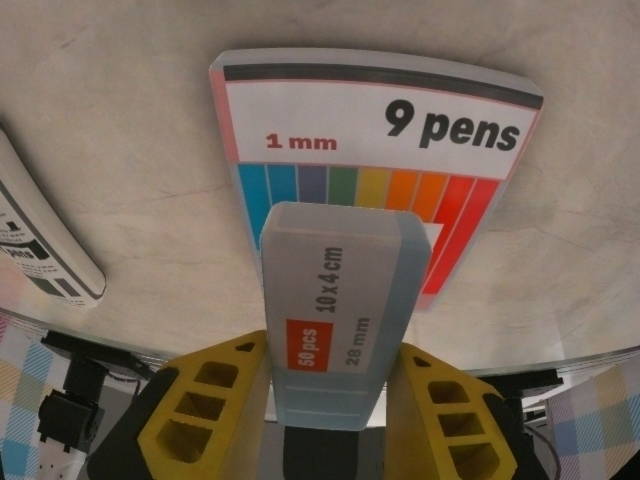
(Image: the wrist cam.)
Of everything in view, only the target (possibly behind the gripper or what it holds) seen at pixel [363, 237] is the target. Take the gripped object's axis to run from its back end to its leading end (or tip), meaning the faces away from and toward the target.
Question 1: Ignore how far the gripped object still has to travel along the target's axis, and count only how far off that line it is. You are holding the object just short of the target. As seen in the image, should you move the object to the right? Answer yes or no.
Yes
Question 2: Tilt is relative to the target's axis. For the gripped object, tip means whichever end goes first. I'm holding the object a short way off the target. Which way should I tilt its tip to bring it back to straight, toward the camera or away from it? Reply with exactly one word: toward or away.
toward
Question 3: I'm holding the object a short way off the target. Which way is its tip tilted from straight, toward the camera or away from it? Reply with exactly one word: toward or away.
away
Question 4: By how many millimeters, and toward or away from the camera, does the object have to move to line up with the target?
2.4 mm toward the camera.
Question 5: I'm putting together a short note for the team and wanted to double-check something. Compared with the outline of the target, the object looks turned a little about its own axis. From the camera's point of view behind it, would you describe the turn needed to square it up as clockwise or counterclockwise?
Counterclockwise
